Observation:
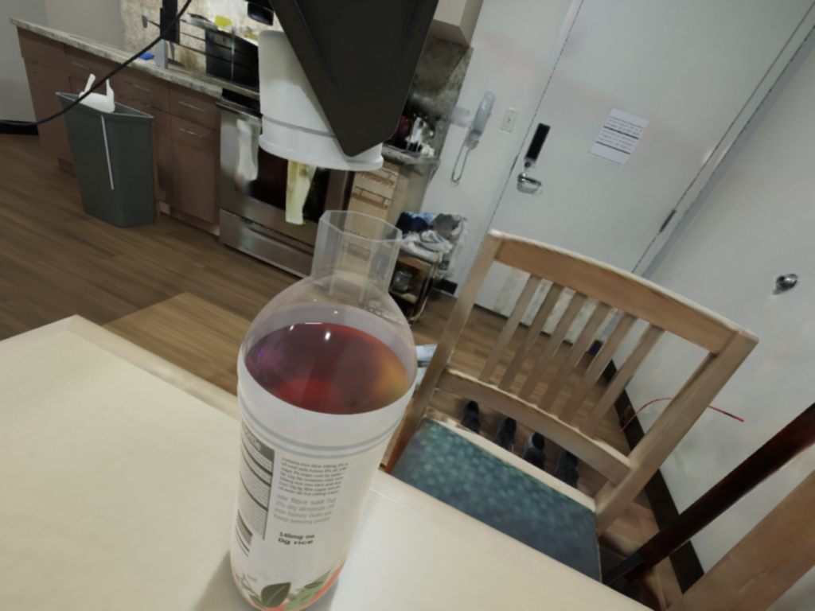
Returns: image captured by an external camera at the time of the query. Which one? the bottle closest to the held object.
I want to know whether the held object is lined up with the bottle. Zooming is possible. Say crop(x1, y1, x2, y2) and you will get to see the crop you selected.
crop(150, 0, 520, 370)
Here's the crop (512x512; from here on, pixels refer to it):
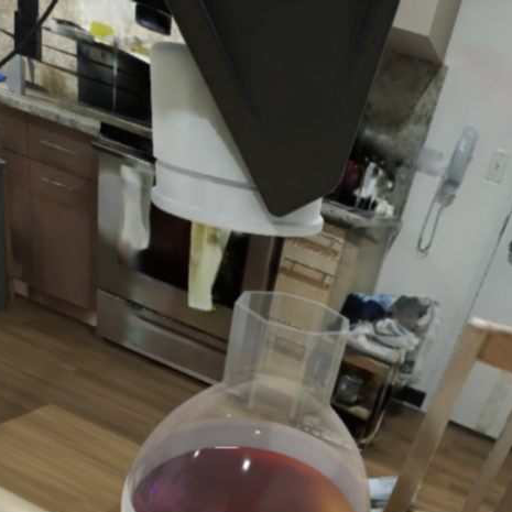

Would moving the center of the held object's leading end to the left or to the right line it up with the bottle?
Right

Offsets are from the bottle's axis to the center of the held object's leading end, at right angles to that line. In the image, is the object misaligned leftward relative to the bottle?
Yes

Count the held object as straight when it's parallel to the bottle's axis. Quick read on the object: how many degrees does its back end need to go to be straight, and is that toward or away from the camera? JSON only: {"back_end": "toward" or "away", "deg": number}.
{"back_end": "away", "deg": 2}

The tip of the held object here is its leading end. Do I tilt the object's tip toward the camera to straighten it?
Yes.

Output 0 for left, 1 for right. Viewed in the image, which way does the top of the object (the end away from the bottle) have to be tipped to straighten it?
1

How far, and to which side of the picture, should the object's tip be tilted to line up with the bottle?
5° to the left

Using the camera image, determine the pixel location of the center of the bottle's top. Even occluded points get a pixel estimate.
(296, 311)

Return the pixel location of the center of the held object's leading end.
(240, 213)

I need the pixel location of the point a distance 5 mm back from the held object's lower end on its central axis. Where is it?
(242, 185)

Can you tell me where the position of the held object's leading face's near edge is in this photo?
(231, 231)

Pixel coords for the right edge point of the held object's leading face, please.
(322, 229)

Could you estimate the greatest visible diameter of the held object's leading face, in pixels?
173 px

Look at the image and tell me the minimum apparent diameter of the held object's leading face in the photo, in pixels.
32 px

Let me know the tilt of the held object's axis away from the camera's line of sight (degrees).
80°

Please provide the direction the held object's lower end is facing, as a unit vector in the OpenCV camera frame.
[-0.19, 0.83, 0.53]

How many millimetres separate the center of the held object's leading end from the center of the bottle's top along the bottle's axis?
16 mm

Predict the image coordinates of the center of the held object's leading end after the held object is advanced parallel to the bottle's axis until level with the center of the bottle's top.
(228, 293)

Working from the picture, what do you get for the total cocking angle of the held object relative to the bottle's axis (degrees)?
6°

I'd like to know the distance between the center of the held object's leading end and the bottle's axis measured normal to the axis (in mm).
15 mm
